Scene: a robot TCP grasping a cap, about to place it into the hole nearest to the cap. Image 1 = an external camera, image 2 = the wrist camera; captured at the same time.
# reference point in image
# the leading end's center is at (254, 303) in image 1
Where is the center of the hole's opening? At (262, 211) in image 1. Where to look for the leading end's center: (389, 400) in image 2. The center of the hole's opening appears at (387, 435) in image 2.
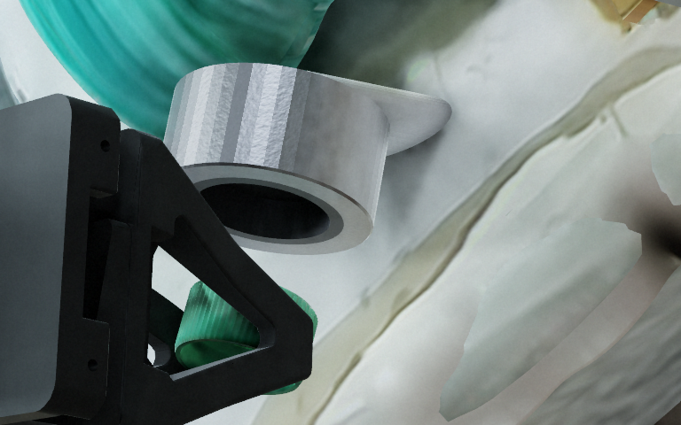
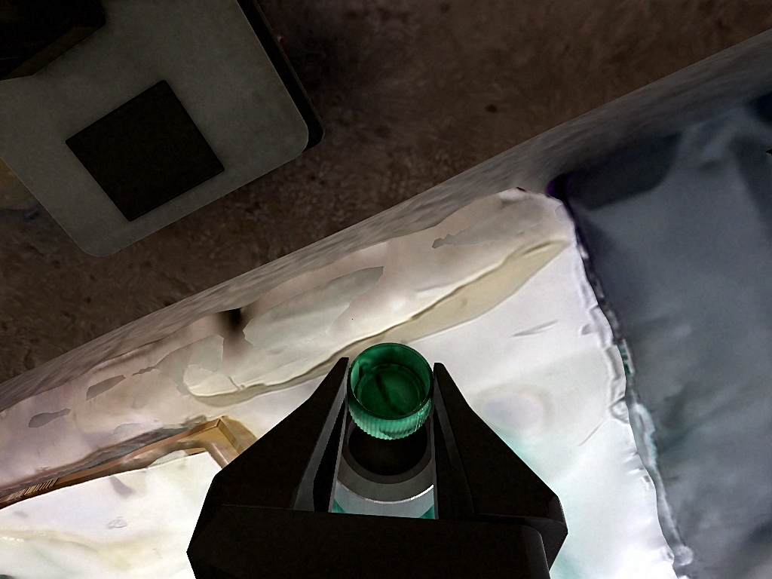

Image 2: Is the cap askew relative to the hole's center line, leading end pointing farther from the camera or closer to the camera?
Farther

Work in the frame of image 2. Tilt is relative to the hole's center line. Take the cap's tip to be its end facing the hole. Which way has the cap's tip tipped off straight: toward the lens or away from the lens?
Away from the lens, by 5°.

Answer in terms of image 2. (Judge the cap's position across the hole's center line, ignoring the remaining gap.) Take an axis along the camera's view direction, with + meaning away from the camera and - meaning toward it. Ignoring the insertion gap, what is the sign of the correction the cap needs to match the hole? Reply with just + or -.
-

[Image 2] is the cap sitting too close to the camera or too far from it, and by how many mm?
too far from the camera, 2.9 mm

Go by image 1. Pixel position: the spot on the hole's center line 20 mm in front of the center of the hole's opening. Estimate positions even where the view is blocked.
(248, 288)

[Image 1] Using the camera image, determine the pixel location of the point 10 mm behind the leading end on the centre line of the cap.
(244, 341)

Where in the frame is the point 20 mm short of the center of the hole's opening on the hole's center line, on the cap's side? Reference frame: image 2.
(389, 411)

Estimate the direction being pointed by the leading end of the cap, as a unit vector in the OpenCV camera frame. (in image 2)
[-0.02, 0.62, 0.78]

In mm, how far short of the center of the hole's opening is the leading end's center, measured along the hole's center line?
22.9 mm

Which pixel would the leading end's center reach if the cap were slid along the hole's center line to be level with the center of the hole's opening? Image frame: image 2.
(387, 429)

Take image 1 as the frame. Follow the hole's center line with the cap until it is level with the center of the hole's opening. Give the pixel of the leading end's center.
(271, 216)

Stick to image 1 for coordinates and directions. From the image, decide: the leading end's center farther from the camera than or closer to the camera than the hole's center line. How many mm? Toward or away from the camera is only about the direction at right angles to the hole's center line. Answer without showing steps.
Farther, 1.8 mm

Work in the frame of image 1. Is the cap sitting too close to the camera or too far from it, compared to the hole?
Too far

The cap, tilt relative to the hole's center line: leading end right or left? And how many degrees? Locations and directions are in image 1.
Right, 4 deg
